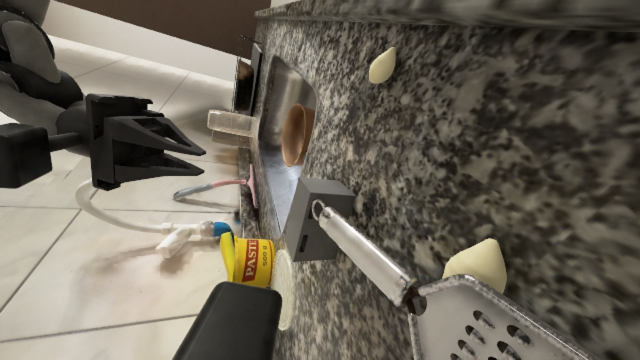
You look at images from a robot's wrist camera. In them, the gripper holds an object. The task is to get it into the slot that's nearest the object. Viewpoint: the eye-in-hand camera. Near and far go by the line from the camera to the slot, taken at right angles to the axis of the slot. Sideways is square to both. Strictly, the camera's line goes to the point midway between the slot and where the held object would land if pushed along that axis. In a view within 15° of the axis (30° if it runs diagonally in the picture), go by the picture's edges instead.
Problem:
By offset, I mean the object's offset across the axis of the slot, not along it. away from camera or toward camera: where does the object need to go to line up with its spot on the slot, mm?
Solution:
away from camera, 5 mm

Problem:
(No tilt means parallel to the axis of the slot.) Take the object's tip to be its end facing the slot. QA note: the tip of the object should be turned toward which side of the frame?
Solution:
Right

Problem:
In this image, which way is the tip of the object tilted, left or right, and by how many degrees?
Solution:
Left, 8 degrees

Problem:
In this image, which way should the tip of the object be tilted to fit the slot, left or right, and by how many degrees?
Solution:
Right, 8 degrees

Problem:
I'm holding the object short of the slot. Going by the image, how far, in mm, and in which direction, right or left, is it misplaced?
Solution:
3 mm, right
